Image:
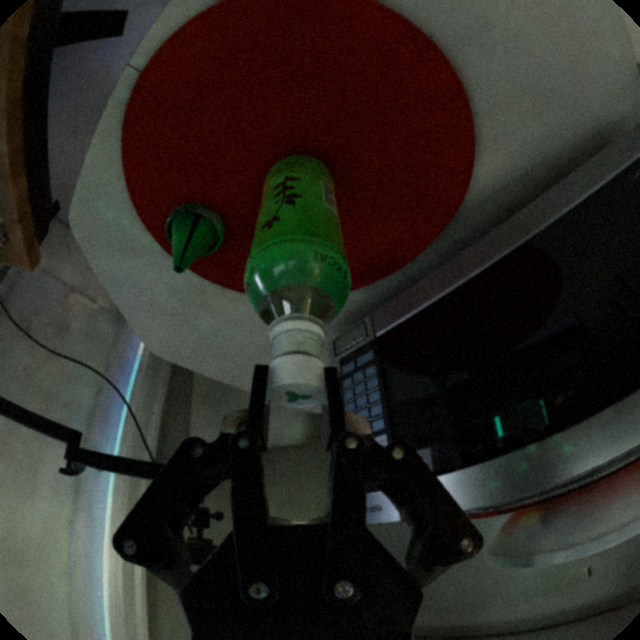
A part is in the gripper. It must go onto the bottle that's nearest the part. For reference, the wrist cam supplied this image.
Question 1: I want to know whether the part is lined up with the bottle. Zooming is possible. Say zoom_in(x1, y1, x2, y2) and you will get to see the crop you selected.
zoom_in(250, 320, 350, 420)
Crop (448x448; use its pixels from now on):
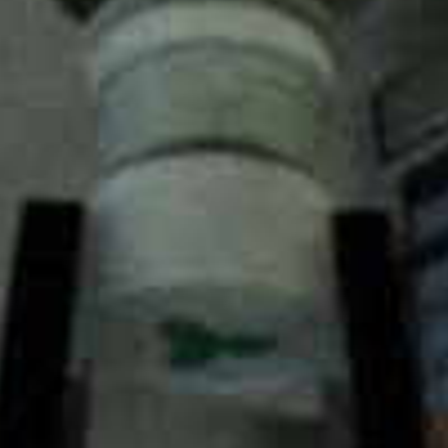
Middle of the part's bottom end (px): [211, 219]
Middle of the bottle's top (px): [212, 191]
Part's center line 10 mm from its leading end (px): [210, 295]
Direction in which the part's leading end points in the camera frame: [-0.04, -0.77, 0.64]
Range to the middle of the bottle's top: 15.6 cm
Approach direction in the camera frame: [-0.05, -0.79, 0.61]
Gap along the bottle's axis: 2.0 mm
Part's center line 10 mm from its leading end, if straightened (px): [211, 296]
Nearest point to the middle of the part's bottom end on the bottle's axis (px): [212, 206]
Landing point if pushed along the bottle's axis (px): [211, 204]
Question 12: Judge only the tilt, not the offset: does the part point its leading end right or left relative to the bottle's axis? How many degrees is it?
1 degree right
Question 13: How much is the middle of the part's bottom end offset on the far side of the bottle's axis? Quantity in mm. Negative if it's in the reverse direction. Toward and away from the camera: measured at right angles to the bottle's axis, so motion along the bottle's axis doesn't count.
3.2
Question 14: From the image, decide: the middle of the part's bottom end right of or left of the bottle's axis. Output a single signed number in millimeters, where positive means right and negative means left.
-0.2
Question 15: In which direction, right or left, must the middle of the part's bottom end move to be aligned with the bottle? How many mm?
0.2 mm right
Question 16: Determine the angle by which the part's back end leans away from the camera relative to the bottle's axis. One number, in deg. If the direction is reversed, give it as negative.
-2
